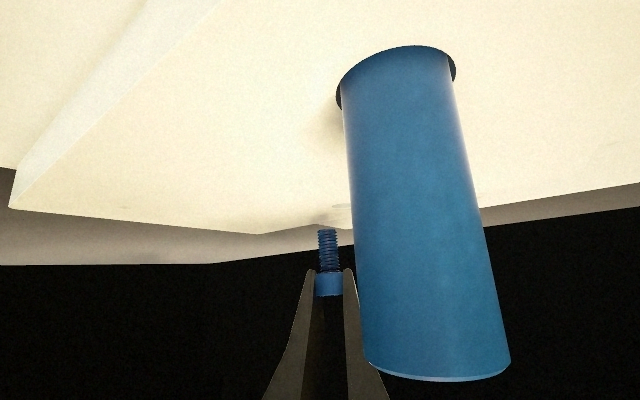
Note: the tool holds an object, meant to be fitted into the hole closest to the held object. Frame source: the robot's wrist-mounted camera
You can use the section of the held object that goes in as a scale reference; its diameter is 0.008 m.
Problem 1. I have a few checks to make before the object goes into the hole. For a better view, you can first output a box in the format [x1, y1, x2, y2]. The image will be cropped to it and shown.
[250, 160, 400, 310]
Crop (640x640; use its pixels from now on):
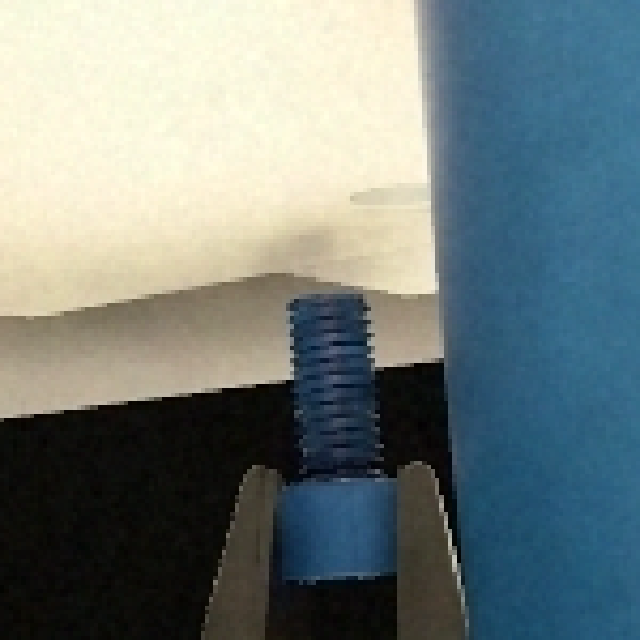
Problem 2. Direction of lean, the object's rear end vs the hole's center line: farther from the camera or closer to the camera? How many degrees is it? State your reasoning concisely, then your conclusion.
If it were straight, the object would be seen about 81° from end-on
It's seen about 78° from end-on
Its rear end leans 81 - 78 = 3° closer to the camera, so its leading end points farther from the camera
So: 3° closer
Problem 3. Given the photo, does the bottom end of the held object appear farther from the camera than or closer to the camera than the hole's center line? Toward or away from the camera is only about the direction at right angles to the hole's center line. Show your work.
Leading end at (328, 303), hole at (397, 197)
Gap along the axis ≈ 8.9 mm
Pushed straight in, it lands at (322, 213)
Its miss has a component of 10.8 px farther from the camera
Scale that way ≈ 2.34 px/mm
Offset = 10.8 / 2.34 = 4.6 mm
So: Farther
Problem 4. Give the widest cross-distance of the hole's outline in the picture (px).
98
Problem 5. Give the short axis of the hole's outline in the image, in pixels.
22
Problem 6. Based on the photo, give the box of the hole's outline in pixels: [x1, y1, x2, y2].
[349, 185, 446, 208]
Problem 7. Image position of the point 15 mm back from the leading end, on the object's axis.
(340, 461)
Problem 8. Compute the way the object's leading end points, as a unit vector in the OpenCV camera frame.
[-0.07, -0.94, 0.32]
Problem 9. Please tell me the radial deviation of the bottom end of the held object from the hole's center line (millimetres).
8.7
